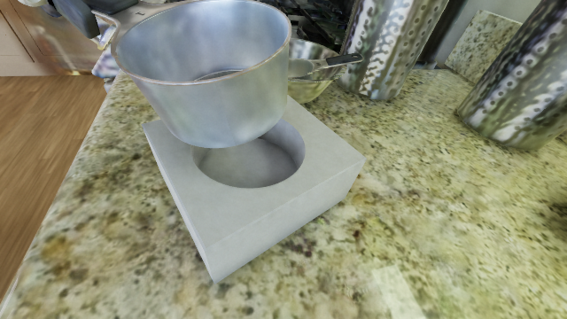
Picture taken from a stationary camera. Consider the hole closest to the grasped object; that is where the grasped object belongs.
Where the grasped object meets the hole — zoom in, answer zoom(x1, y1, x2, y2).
zoom(80, 0, 340, 260)
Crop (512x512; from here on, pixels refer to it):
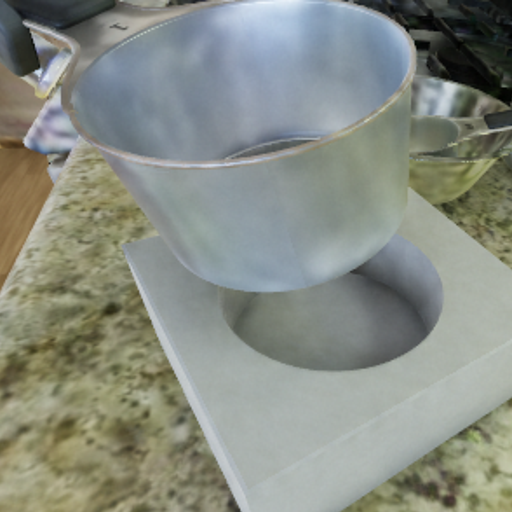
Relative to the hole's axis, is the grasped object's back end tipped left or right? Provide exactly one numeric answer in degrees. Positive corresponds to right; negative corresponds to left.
-10
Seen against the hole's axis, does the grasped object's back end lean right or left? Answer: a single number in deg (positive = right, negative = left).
-10
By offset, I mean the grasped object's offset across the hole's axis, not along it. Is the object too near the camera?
No
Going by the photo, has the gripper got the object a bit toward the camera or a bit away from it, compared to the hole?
A bit away from the camera, 7.4 mm.
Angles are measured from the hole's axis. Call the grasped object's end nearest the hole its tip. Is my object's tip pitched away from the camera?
Yes.
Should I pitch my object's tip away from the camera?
No.
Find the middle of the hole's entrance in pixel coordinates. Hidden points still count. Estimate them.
x=335, y=281
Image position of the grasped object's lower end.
x=290, y=204
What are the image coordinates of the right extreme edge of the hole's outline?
x=441, y=281
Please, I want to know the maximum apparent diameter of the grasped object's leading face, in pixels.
239 px
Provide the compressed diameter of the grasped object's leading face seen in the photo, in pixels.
152 px
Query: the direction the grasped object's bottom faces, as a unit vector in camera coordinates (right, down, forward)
[0.04, 0.59, 0.80]
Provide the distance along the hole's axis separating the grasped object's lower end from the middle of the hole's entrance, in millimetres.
28.7 mm
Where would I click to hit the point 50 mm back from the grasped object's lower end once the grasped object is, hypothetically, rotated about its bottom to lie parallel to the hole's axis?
x=280, y=37
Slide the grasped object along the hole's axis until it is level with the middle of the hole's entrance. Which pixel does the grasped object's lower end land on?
x=294, y=268
